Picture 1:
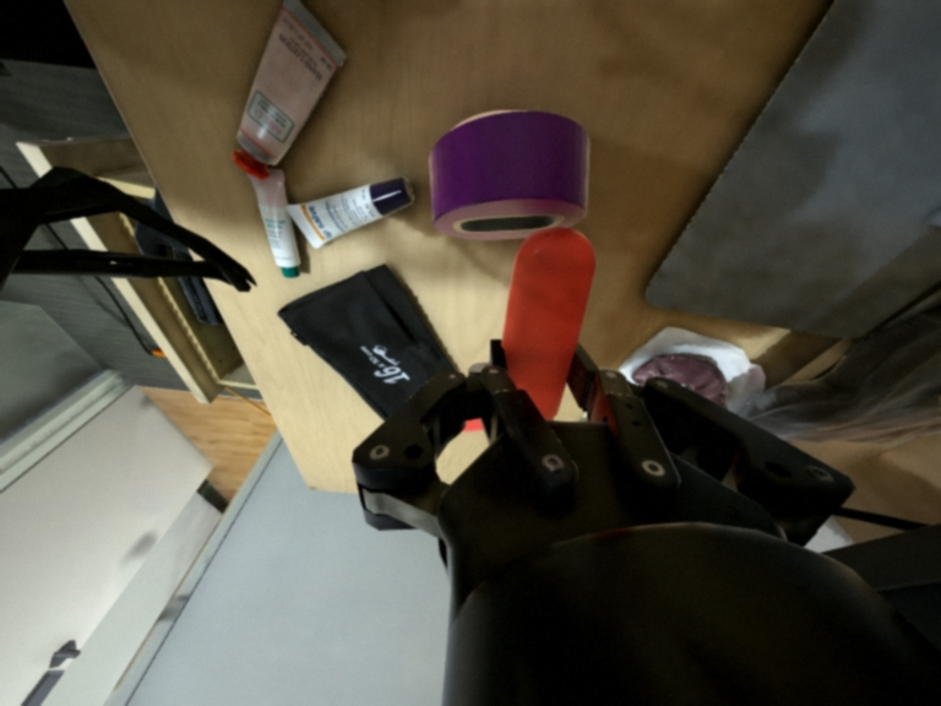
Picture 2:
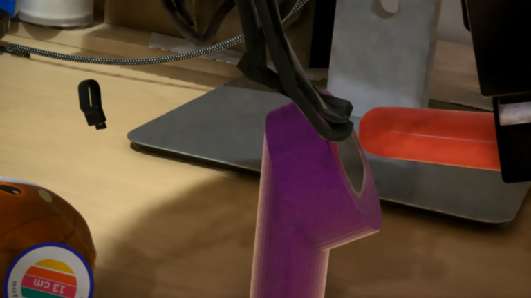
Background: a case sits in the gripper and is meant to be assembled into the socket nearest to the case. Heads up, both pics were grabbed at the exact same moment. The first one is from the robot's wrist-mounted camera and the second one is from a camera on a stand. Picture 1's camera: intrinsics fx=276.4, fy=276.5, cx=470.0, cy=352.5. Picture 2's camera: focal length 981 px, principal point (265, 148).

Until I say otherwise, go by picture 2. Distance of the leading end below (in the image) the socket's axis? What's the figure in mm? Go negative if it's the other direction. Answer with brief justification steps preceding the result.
Leading end at (359, 128), socket at (351, 159)
Gap along the axis ≈ 4.3 mm
Pushed straight in, it lands at (350, 131)
Its miss has a component of 26.4 px up in the image
Scale that way ≈ 2.27 px/mm
Offset = 26.4 / 2.27 = 11.6 mm
Answer: -11.6
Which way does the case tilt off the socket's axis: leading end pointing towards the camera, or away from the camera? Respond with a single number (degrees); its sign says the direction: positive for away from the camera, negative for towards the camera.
-3
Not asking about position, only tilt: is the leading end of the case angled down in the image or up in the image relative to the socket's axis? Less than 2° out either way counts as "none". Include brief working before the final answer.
Leading end at (359, 128)
50 mm back along its center line: (472, 138)
If it were straight, that would be at (465, 86)
The difference has a component of 51.5 px down in the image
At about 2.29 px/mm, that's 51.5 / 2.29 = 22.5 mm
Its tail end leans asin(22.5 / 50) = 27° that way, so its leading end points up in the image
Answer: up
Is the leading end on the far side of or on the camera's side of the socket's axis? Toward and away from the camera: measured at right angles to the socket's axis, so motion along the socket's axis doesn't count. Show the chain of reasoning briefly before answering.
Picture 2: leading end at (359, 128), socket at (351, 159)
Picture 1: leading end at (560, 229), socket at (507, 224)
Let g be the gap along the axis, d the offset away from picture 2's camera, and s the offset downward in picture 2
s ≈ -11.6 mm
In picture 2 it looks 8.2 mm out along the axis: 0.98 g + 0.2 d = 8.2
In picture 1 it looks 22.4 mm across the axis (right is positive): 0.94 d - 0.34 s = 22.4
Solving: g = 4.4 mm, d = 19.6 mm
Answer: far side
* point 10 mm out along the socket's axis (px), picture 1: (507, 248)
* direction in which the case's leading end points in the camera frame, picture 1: [0.01, -0.79, -0.61]
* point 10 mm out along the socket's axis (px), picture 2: (373, 151)
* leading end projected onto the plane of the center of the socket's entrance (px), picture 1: (560, 218)
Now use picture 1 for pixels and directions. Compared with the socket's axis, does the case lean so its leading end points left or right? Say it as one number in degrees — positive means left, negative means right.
-8
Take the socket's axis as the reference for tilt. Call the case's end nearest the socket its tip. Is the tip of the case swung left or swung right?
It's swung right.
